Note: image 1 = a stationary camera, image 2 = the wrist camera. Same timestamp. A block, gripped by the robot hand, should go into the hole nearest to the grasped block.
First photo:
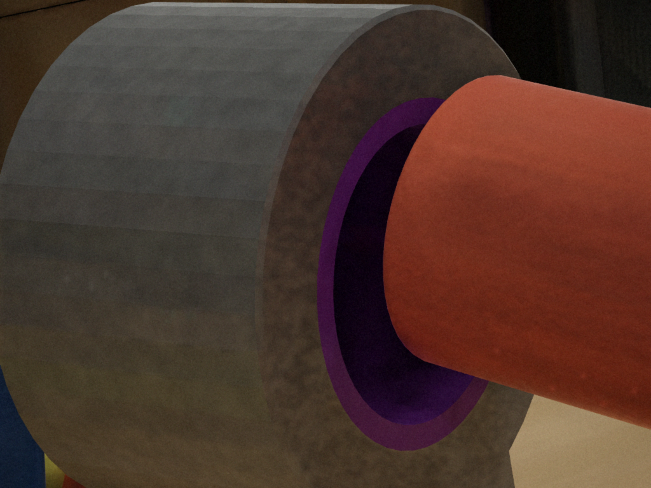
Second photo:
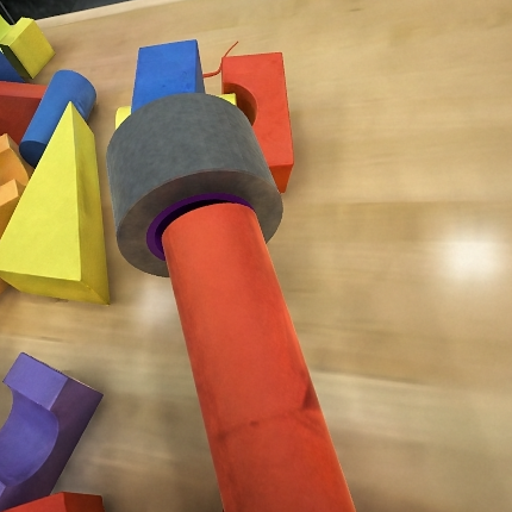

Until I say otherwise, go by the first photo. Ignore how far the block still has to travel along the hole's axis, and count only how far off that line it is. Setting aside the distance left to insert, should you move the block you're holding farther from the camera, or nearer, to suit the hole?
Nearer
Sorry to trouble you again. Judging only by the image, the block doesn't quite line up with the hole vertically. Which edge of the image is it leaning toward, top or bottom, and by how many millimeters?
Top, 7.3 mm
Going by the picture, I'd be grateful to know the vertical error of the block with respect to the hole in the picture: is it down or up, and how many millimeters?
Up, 7.3 mm
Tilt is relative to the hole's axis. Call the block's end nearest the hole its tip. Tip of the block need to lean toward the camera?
No
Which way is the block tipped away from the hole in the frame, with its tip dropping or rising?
rising
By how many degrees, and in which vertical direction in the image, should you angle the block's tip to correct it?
9° down
